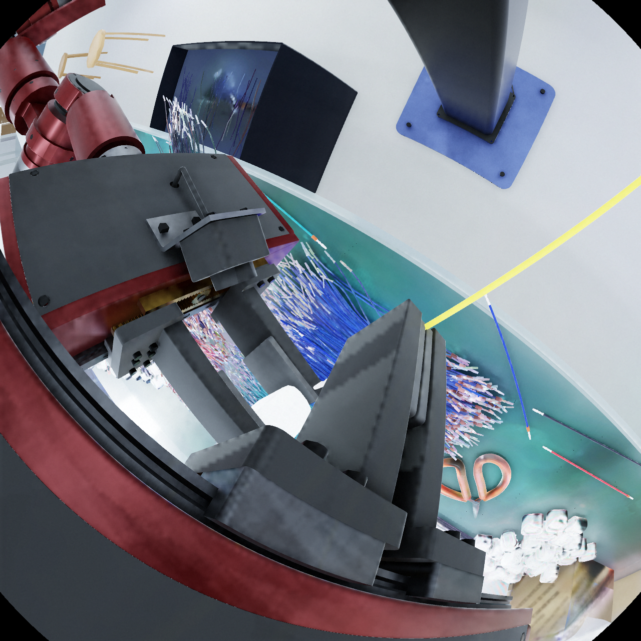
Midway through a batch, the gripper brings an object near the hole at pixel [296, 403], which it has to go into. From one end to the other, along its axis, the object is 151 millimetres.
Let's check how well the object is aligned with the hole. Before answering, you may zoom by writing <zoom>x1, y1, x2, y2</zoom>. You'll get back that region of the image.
<zoom>260, 350, 360, 450</zoom>
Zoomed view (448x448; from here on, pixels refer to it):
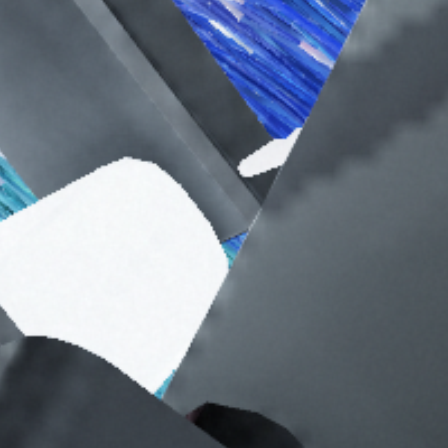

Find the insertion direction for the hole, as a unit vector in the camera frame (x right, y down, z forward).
[-0.63, 0.47, 0.62]

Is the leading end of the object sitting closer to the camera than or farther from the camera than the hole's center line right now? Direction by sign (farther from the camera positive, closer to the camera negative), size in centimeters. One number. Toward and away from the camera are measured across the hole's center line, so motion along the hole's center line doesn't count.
+0.21

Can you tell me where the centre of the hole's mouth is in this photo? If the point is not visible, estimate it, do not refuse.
(164, 239)

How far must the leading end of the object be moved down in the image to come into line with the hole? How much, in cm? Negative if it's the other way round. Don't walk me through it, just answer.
+0.29

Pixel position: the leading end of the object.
(244, 169)

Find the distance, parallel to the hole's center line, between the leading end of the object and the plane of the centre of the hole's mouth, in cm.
1.27 cm

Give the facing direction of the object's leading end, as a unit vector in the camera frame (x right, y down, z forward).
[-0.62, 0.47, 0.63]

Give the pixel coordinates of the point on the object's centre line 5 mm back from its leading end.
(278, 152)

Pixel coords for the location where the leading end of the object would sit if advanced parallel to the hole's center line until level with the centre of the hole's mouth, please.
(167, 207)

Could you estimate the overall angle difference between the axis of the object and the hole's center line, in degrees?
1°
